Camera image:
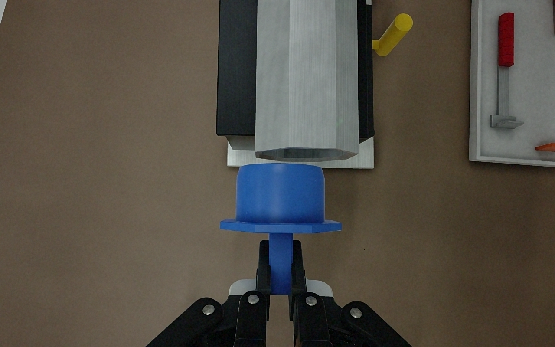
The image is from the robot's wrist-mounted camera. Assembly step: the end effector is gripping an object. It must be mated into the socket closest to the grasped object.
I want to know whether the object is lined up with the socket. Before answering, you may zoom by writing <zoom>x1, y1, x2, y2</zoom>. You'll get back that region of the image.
<zoom>100, 67, 380, 347</zoom>
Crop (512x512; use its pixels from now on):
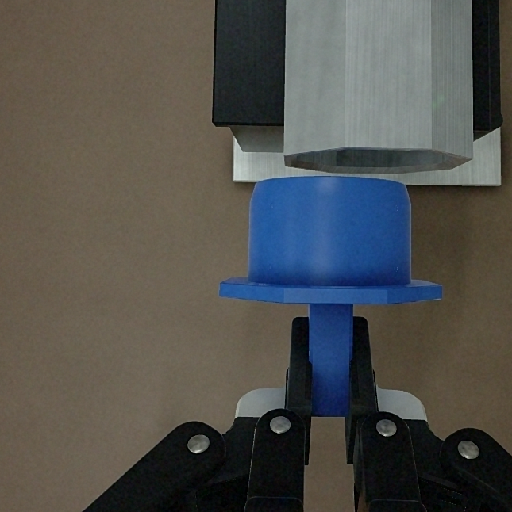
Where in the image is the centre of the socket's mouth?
[373, 163]
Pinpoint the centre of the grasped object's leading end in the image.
[330, 185]
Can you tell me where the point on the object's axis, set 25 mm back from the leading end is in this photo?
[329, 267]
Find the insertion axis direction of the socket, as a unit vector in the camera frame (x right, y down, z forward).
[0.01, -1.00, 0.08]
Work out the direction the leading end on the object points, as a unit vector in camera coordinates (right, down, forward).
[0.01, -1.00, 0.09]
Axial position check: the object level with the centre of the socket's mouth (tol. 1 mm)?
No
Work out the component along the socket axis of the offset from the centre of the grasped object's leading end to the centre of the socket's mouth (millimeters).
8.4
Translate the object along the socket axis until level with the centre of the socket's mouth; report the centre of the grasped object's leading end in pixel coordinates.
[330, 157]
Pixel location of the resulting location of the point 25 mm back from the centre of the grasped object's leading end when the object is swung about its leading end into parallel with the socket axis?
[329, 267]
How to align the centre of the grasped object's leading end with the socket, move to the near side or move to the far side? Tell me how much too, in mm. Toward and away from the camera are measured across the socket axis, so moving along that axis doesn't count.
Unclear from this view: probably between 5.0 mm to the far side and 15.0 mm to the far side. A closer look or another angle would help.
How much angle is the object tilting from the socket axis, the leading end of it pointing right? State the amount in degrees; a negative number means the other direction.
0
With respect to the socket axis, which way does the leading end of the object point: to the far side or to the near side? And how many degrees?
1° to the far side
